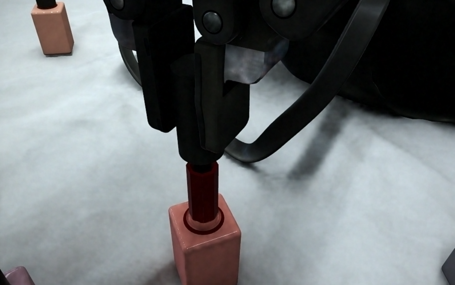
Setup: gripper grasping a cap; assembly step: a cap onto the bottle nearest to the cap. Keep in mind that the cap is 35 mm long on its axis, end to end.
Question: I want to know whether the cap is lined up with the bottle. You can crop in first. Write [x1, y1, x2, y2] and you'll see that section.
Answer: [150, 100, 250, 200]
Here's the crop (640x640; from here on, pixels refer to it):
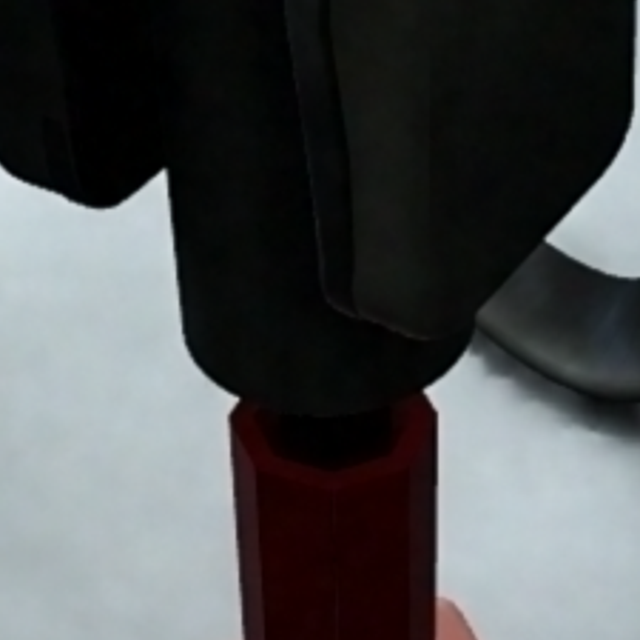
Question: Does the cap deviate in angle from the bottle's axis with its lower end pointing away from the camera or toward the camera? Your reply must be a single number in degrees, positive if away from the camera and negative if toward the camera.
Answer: -1
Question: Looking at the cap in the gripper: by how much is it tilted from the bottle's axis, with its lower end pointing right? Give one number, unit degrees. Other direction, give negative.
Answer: 1
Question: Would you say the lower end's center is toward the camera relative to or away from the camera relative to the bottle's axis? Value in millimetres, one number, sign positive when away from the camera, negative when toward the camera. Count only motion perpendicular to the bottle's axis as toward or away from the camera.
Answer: -3
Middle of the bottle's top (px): (333, 415)
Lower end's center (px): (329, 319)
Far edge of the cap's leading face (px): (327, 229)
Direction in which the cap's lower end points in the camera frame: [0.00, 0.78, 0.63]
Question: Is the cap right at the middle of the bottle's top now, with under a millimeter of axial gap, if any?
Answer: No
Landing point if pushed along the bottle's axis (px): (333, 447)
